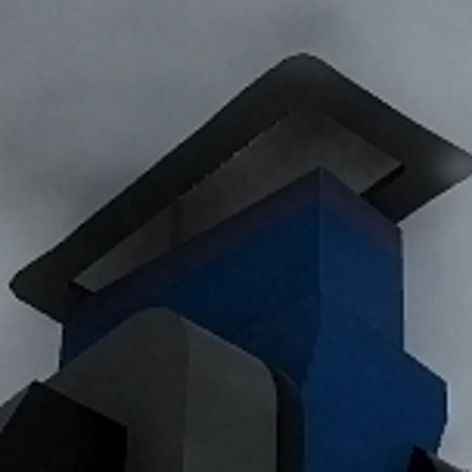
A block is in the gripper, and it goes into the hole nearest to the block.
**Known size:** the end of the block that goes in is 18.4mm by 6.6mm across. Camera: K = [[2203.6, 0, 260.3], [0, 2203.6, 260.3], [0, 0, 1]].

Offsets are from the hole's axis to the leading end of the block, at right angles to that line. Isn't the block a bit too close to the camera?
No
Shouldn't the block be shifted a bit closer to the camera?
Yes
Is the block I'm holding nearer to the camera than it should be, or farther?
It's farther than it should be.
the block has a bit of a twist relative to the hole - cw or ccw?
cw
